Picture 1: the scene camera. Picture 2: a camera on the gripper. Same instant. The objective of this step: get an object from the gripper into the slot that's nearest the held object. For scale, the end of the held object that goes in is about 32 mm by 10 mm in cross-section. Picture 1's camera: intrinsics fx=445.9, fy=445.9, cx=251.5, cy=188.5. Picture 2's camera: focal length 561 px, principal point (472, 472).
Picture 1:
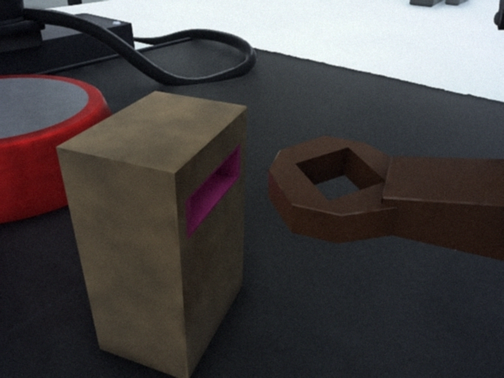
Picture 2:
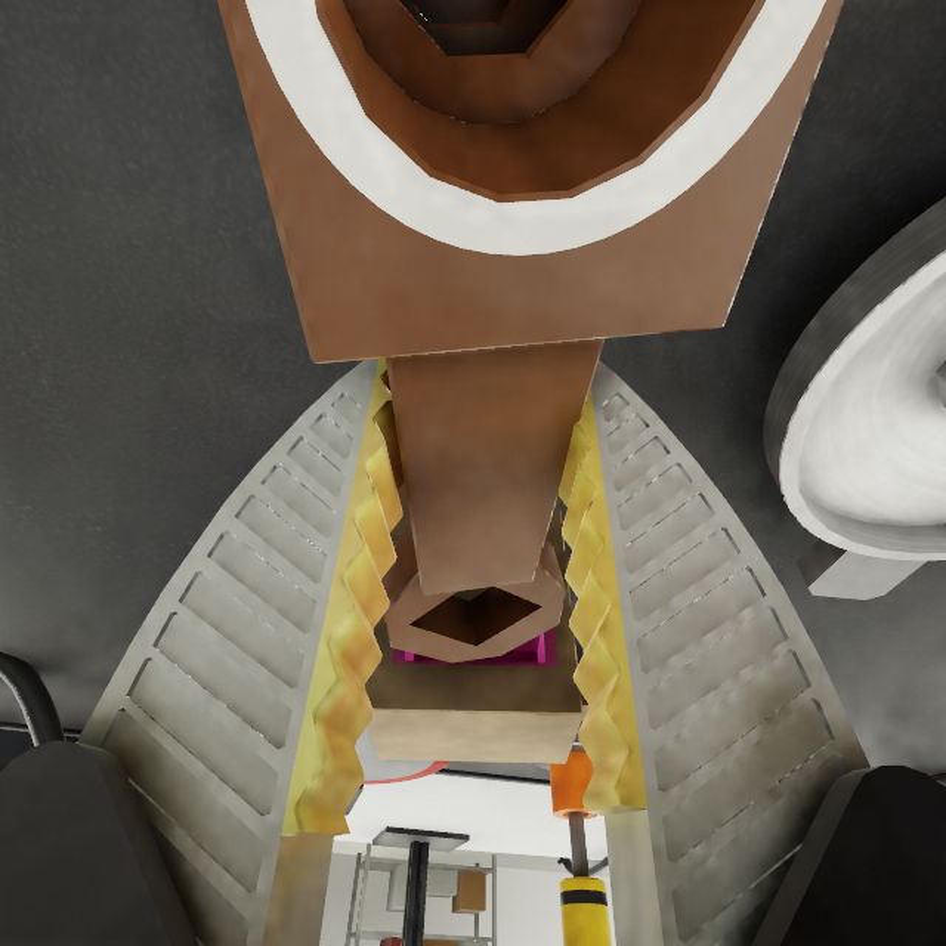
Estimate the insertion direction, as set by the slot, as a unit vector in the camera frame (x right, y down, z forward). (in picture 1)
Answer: [-0.94, -0.21, 0.29]
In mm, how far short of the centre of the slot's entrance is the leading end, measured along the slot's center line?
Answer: 18 mm
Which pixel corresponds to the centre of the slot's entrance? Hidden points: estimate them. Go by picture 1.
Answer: (216, 187)
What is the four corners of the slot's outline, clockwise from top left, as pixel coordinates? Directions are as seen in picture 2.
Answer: (408, 617), (542, 619), (545, 662), (404, 660)
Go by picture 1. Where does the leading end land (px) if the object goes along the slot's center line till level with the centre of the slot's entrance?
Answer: (216, 161)
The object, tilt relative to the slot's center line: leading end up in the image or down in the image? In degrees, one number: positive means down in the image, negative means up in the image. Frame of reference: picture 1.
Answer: 0.2
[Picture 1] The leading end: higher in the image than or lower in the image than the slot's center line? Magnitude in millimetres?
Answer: Higher, 7 mm
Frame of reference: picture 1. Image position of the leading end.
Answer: (274, 173)
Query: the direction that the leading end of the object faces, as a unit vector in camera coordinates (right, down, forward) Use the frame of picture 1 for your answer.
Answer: [-0.94, -0.20, 0.29]
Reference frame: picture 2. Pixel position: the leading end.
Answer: (472, 637)
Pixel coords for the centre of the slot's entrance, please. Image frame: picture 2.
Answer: (475, 639)
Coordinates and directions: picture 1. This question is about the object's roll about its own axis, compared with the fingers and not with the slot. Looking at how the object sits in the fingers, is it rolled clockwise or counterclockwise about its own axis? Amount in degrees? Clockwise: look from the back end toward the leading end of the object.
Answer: Counterclockwise, 9.9°
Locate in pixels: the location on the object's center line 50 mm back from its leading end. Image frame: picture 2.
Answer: (471, 472)
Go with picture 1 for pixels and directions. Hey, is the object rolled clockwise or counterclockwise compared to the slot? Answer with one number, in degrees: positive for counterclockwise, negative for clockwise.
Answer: 9.6
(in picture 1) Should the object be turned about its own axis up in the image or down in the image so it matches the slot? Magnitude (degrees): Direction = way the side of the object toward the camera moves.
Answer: Up, 9.6°
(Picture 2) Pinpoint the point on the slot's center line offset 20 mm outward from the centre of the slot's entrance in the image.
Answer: (474, 595)
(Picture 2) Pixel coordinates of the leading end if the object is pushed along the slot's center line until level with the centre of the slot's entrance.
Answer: (473, 673)
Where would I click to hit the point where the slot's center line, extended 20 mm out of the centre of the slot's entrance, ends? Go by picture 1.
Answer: (279, 201)
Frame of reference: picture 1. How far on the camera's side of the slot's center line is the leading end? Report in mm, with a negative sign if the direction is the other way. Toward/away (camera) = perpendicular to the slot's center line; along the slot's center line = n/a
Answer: 4
